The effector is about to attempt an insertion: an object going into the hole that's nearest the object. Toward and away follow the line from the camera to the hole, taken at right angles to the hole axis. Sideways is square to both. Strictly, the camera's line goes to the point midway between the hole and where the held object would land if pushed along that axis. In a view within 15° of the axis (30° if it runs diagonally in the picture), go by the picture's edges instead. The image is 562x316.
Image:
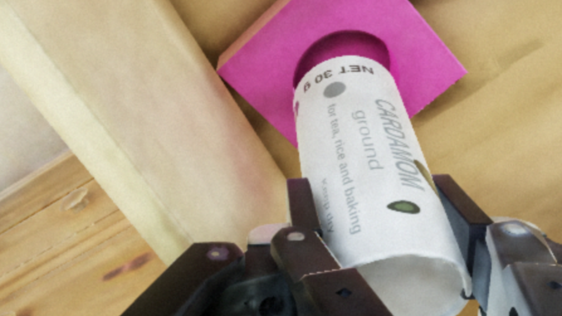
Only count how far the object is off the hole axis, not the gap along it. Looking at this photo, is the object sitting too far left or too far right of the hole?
It's sitting too far left.
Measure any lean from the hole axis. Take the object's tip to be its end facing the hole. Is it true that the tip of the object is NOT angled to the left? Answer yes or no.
yes
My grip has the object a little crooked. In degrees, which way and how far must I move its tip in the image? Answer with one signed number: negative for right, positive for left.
5°
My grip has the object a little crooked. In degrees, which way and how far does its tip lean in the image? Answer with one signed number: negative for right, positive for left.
-5°
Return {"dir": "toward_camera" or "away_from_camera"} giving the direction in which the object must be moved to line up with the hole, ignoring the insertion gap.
{"dir": "away_from_camera"}
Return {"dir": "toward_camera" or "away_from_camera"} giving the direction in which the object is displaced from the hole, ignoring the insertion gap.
{"dir": "toward_camera"}
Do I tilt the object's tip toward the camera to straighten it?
No.
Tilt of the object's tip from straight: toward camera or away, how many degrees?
Toward, 13°
